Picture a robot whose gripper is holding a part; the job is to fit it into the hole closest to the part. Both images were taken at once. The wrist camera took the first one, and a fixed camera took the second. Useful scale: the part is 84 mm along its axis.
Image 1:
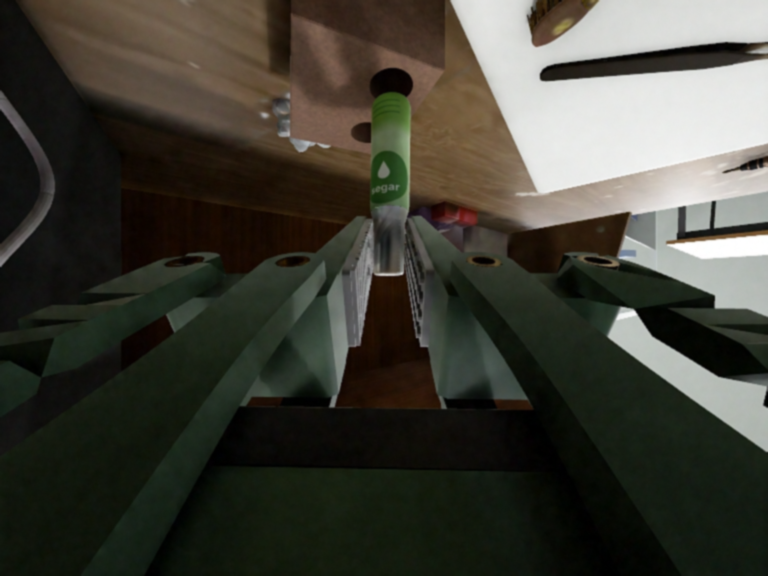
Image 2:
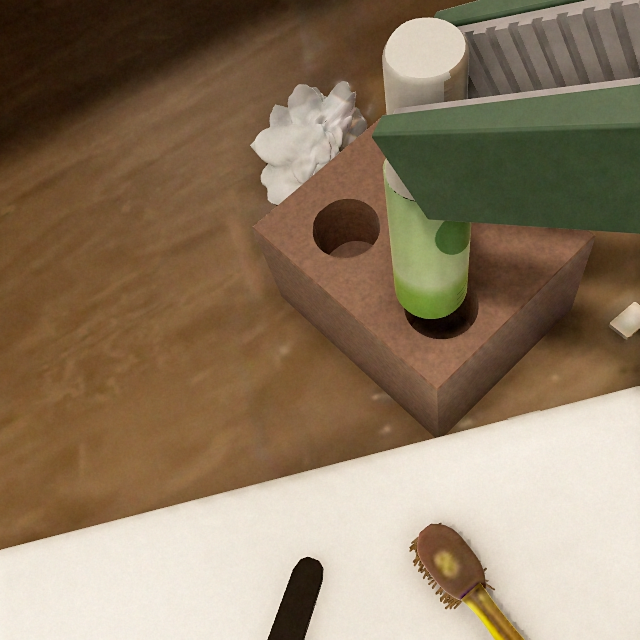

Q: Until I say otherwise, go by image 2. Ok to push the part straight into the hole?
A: Not yet. Shift the part 2.6 mm right and 1.1 mm towards the camera. Then guide it straight in.

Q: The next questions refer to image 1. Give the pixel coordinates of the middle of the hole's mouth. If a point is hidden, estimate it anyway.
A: (391, 86)

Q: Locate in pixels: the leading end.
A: (390, 105)

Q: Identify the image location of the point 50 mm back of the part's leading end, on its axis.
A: (391, 206)

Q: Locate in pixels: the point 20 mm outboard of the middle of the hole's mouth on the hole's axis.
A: (390, 128)

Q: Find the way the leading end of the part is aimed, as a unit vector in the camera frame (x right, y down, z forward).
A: [0.00, -1.00, 0.02]

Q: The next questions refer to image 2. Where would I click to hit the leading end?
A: (430, 289)

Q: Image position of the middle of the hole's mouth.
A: (440, 304)

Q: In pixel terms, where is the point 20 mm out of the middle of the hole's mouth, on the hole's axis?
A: (440, 268)

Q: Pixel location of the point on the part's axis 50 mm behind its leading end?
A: (428, 177)

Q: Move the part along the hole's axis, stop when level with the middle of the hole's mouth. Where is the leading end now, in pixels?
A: (431, 301)

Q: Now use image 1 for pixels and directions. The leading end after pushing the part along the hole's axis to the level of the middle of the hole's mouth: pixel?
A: (390, 91)
